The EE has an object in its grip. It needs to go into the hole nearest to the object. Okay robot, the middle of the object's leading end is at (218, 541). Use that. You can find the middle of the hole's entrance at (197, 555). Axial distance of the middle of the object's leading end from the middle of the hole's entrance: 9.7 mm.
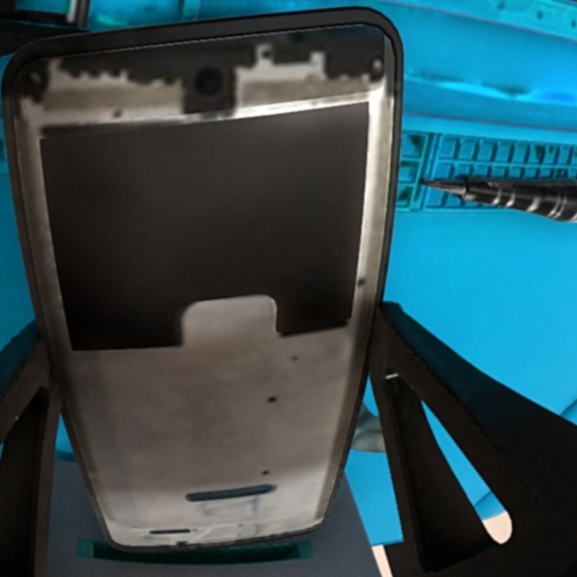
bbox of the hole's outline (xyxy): [89, 540, 301, 558]
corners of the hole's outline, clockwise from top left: (91, 540), (297, 541), (301, 558), (89, 557)
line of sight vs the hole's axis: 23°
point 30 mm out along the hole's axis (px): (207, 524)
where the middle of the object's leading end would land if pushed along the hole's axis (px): (214, 550)

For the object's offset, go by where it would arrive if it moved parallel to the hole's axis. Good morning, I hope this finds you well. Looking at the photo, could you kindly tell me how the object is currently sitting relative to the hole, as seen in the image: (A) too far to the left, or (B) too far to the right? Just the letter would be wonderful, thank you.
B

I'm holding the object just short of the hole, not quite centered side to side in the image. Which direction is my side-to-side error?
Rightward.

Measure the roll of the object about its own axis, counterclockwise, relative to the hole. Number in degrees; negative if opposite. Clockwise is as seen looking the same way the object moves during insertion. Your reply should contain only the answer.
2

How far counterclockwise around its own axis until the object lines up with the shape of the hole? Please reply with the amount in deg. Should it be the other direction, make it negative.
-2

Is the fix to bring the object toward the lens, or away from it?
Toward the lens, 4.3 mm.

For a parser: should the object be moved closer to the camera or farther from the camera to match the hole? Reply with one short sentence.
It should be moved closer to the camera.
